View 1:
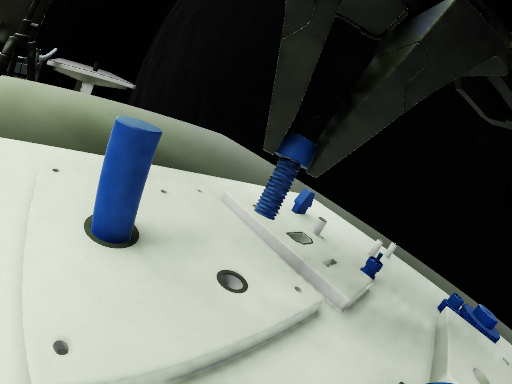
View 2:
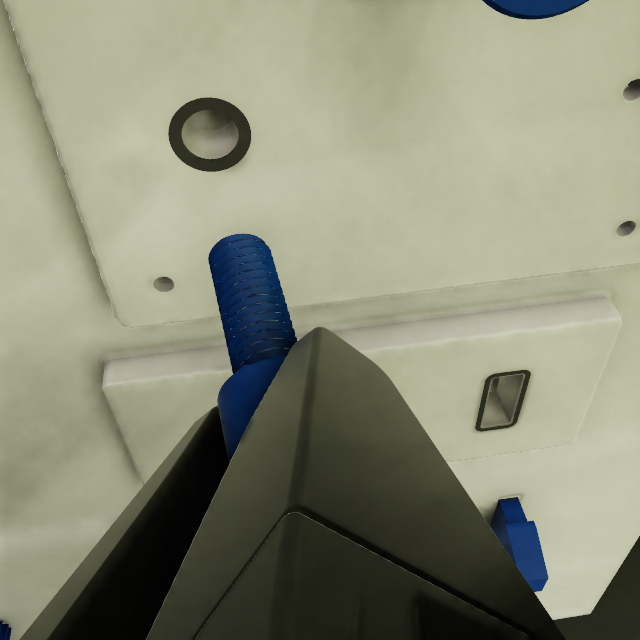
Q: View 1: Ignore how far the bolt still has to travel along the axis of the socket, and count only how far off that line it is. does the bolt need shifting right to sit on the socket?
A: yes
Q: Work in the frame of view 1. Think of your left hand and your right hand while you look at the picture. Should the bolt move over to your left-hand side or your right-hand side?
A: It should move over to the right-hand side.
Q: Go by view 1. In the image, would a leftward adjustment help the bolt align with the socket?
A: No
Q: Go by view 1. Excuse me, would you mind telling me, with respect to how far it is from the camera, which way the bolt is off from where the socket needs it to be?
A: Too far from the camera
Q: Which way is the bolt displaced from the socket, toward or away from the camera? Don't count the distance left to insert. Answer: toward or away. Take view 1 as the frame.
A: away
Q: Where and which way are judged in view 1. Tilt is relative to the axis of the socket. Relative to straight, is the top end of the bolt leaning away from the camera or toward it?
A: It leans 11 degrees away from the camera.
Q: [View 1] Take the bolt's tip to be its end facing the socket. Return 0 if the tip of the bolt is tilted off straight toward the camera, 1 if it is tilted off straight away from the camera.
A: 0
